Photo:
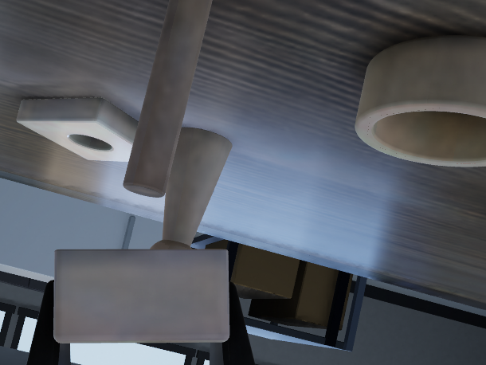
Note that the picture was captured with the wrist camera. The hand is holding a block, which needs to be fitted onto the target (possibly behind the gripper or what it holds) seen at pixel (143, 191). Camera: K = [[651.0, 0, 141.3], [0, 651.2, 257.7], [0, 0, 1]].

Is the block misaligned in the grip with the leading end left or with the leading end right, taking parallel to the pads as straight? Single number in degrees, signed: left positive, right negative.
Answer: 0
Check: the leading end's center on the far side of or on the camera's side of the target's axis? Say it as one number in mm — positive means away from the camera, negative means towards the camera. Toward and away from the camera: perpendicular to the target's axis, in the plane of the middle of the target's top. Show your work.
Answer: Leading end at (140, 257), target at (143, 191)
Gap along the axis ≈ 13.4 mm
Pushed straight on, it lands at (157, 190)
Its miss has a component of 4.8 px towards the camera
Scale that way ≈ 1.07 px/mm
Offset = 4.8 / 1.07 = 4.5 mm
Answer: -4.5
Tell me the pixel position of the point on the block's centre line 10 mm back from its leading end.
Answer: (140, 309)
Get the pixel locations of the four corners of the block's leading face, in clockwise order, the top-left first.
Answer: (52, 249), (230, 248), (209, 263), (68, 264)
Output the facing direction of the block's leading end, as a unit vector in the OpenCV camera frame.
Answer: [-0.01, -1.00, 0.10]
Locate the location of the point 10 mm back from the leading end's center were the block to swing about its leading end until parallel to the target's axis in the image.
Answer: (128, 308)
